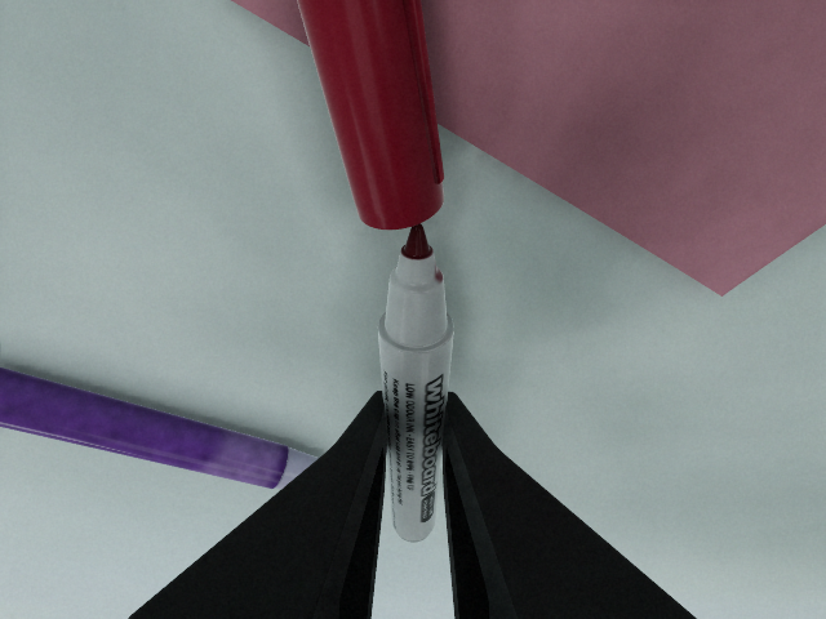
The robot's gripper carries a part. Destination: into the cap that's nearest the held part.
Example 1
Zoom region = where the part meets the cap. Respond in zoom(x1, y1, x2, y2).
zoom(330, 170, 520, 360)
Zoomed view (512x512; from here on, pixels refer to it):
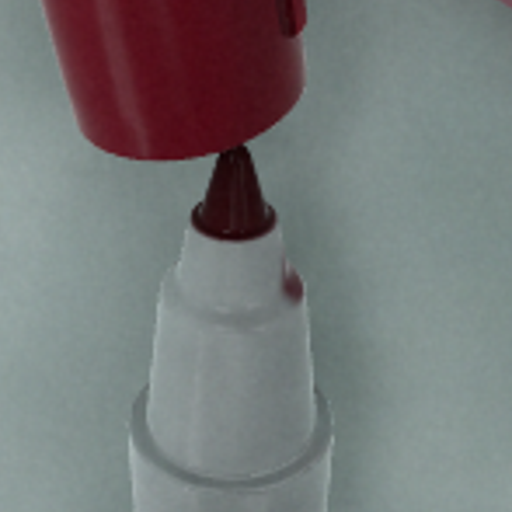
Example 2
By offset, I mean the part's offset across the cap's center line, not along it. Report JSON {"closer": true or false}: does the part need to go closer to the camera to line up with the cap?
{"closer": false}
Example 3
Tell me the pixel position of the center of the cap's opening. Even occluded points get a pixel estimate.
(190, 93)
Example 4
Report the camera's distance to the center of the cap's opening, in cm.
7.7 cm
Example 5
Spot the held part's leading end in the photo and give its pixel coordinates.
(234, 136)
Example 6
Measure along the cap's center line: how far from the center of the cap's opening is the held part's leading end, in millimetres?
1.9 mm
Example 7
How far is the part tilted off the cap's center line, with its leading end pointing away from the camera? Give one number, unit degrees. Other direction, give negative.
3
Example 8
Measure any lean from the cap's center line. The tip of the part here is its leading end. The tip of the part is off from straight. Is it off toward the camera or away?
away
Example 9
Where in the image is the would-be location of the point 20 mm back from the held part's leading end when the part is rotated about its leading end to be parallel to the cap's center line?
(277, 354)
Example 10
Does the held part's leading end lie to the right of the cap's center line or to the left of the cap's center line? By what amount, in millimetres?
2.2 mm right
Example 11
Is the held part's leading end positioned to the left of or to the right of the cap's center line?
right
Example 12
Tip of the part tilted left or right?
Right
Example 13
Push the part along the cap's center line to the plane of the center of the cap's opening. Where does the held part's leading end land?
(230, 112)
